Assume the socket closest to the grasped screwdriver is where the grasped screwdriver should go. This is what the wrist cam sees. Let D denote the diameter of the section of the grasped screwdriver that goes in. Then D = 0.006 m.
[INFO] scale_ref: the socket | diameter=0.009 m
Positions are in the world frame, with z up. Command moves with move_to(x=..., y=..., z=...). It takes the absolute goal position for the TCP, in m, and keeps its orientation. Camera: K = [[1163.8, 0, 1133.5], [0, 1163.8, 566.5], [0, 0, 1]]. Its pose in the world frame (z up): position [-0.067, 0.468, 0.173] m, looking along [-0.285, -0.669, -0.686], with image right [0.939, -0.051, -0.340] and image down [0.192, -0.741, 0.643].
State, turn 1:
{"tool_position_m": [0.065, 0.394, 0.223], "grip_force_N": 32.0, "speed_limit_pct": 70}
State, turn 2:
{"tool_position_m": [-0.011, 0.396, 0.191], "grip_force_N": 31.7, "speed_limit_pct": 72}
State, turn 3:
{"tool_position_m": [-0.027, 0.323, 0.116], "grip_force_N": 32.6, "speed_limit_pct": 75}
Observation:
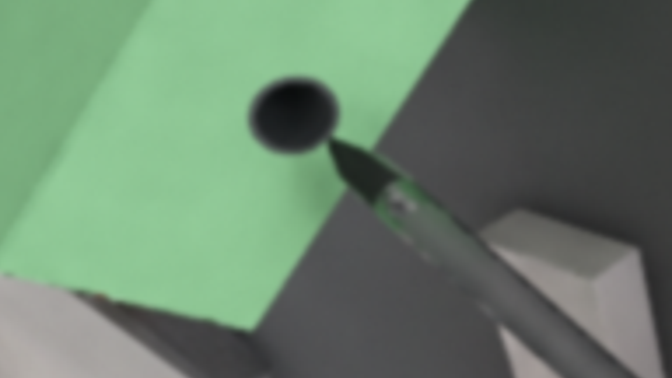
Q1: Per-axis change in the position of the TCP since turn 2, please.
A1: [-0.016, -0.073, -0.075]

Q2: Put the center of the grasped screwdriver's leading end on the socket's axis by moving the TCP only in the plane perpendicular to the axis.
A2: move_to(x=-0.027, y=0.323, z=0.117)
